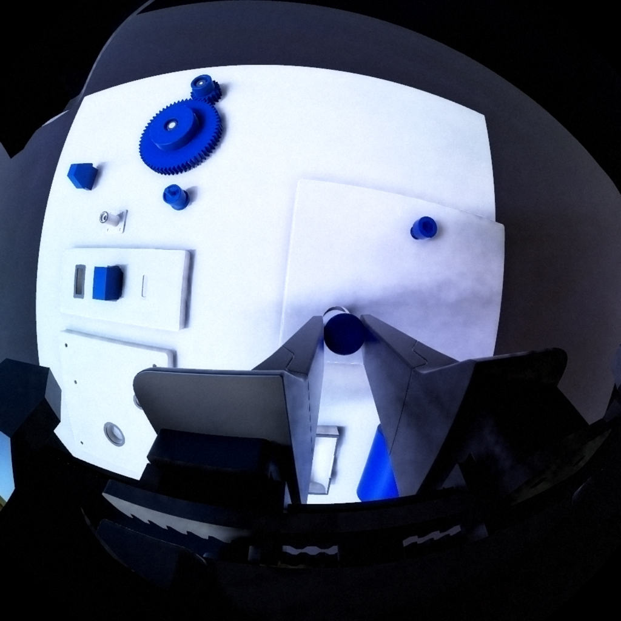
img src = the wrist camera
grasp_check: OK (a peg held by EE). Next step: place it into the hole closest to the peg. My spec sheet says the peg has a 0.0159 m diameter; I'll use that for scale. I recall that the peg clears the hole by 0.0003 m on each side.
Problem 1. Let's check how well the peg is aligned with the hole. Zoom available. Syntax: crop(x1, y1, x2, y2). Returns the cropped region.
crop(300, 280, 400, 380)
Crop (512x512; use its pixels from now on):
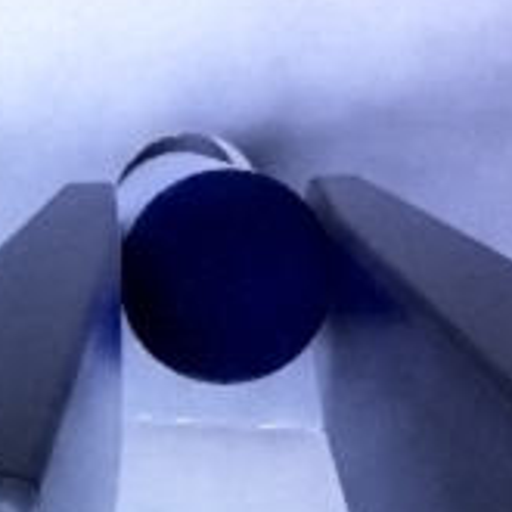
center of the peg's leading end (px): (180, 225)
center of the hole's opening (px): (189, 209)
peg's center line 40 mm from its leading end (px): (215, 265)
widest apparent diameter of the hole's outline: 152 px
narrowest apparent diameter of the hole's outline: 147 px
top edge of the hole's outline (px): (189, 133)
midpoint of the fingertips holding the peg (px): (194, 239)
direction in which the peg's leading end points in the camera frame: [0.02, -0.03, 1.00]

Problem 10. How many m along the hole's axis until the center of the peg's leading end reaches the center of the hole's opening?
Hard to tell when looking along the axis: roughly 0.0000 to 0.0130 m. A side view would help.
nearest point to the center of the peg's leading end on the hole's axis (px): (194, 213)
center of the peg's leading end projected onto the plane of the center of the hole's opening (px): (175, 221)

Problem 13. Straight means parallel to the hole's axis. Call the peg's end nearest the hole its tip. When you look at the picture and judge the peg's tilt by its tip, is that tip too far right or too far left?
The tip is too far right.

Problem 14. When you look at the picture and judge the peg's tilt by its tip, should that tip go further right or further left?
The tip should go further left.

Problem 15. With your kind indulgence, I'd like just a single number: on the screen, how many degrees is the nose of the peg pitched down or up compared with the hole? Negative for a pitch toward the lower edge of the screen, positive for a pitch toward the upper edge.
-3°

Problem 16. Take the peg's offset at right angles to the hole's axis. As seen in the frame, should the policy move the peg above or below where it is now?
Above

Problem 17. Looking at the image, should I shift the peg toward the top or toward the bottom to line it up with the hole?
Shift it toward the top of the image.
